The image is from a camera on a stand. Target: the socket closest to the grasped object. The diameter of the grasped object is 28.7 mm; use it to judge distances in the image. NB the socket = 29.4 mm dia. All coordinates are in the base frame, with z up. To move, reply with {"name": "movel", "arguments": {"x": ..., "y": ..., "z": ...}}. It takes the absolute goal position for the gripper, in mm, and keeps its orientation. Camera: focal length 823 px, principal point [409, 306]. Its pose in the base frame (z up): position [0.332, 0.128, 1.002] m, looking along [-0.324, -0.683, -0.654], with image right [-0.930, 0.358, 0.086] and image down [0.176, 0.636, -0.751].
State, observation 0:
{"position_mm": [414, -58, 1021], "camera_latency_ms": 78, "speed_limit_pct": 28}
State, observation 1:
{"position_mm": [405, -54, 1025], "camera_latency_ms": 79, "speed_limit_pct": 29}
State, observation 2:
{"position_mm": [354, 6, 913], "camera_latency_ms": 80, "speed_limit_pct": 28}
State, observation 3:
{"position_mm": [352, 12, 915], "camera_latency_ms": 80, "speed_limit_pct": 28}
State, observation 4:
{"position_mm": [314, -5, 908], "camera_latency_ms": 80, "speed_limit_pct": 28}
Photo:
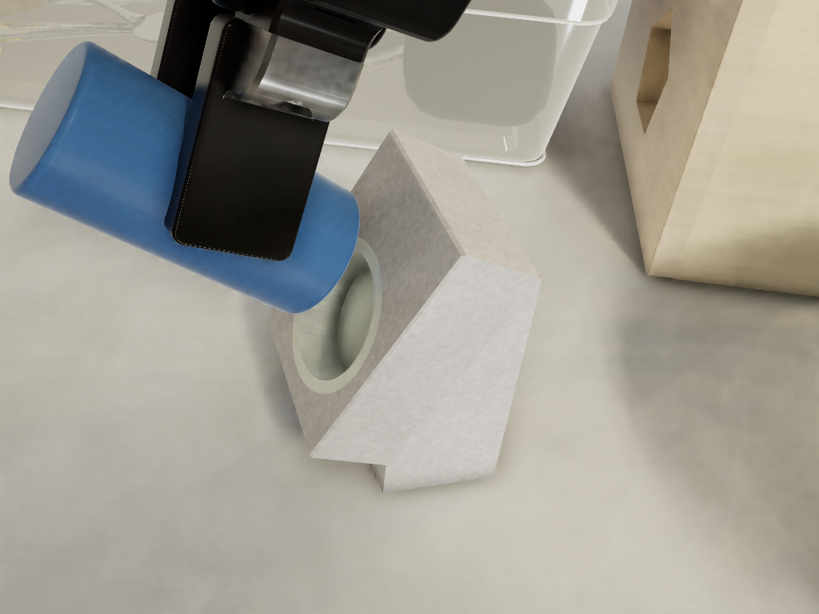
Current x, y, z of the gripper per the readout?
[314, -5, 908]
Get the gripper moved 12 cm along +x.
{"name": "movel", "arguments": {"x": 434, "y": -5, "z": 908}}
